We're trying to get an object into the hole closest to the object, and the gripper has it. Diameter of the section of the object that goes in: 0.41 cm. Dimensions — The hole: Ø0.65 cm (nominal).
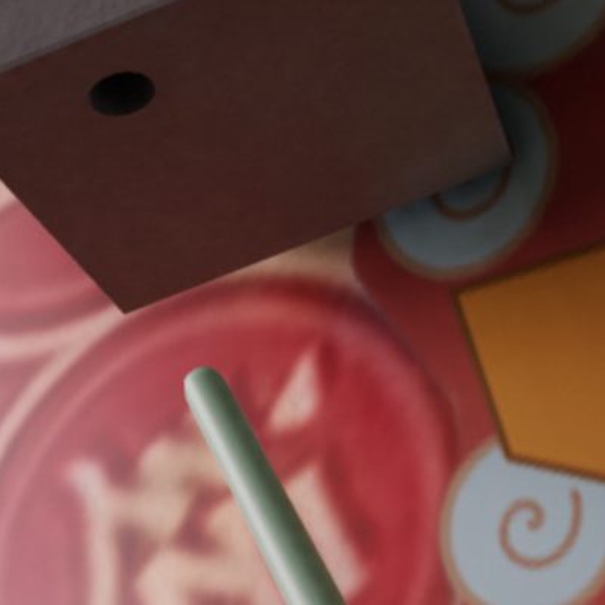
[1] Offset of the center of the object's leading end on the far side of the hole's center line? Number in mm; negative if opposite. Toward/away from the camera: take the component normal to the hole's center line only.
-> -3.5
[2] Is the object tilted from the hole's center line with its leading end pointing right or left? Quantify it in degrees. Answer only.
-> Left, 9°
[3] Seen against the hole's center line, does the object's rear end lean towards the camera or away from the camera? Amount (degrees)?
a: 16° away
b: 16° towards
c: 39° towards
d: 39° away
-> b
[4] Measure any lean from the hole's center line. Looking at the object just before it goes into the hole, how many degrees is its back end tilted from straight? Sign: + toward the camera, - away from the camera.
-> +16°
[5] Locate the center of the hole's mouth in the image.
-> [122, 94]
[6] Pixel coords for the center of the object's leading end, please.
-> [198, 376]
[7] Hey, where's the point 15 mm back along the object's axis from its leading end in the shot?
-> [259, 492]
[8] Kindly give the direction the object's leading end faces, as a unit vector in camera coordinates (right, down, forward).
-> [-0.42, -0.73, 0.54]
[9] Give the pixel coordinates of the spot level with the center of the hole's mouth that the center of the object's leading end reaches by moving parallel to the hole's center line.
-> [113, 72]
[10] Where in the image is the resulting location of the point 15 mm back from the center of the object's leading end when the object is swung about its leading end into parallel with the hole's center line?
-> [240, 524]
